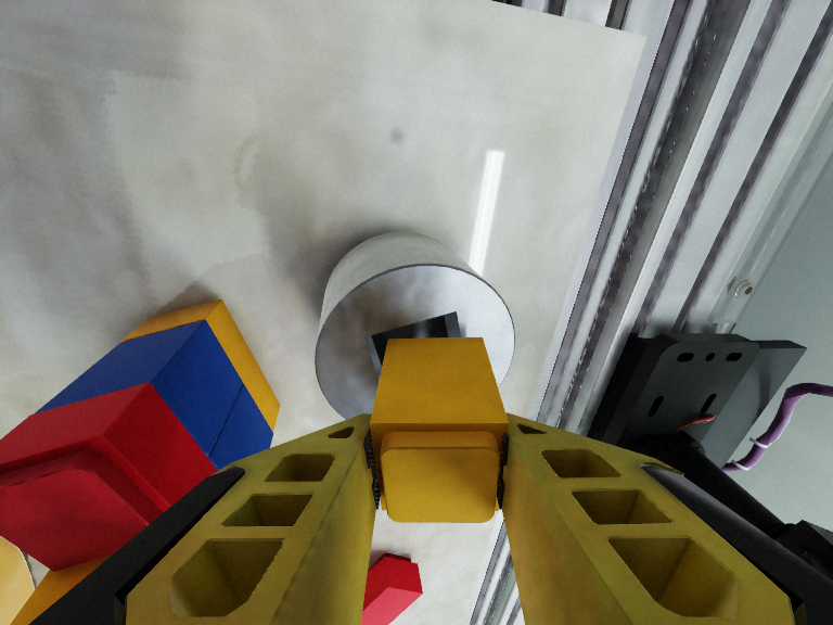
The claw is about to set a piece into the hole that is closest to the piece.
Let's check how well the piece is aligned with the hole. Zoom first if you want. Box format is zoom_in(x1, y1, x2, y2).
zoom_in(270, 210, 590, 530)
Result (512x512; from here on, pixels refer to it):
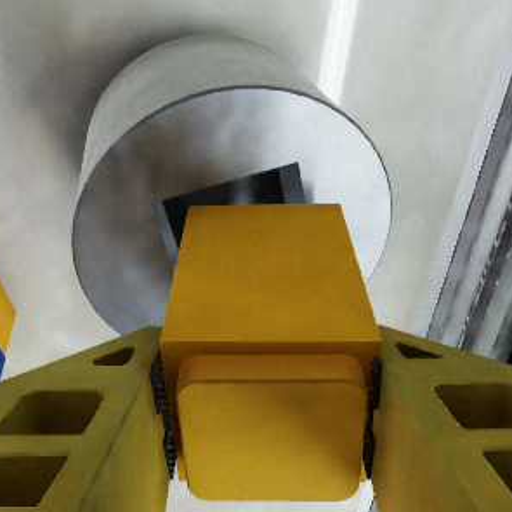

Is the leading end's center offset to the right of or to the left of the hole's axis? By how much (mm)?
Right, 3.3 mm

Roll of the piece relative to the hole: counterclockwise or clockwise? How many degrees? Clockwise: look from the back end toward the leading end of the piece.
Clockwise, 10 degrees

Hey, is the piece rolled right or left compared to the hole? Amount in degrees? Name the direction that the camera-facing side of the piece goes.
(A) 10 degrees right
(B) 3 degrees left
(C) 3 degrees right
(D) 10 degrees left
A

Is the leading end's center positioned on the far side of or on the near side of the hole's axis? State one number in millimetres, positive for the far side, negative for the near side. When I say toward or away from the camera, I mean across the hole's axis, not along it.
4.9
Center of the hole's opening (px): [240, 243]
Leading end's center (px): [265, 266]
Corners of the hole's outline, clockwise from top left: [150, 203], [298, 161], [318, 277], [189, 316]
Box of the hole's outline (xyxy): [150, 161, 318, 316]
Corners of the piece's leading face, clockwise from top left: [188, 205], [340, 202], [334, 320], [199, 321]
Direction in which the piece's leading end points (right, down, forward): [0.03, -0.44, 0.90]
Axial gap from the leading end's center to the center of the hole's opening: 4.6 mm
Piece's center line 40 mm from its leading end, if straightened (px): [328, 424]
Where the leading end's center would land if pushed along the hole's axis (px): [260, 254]
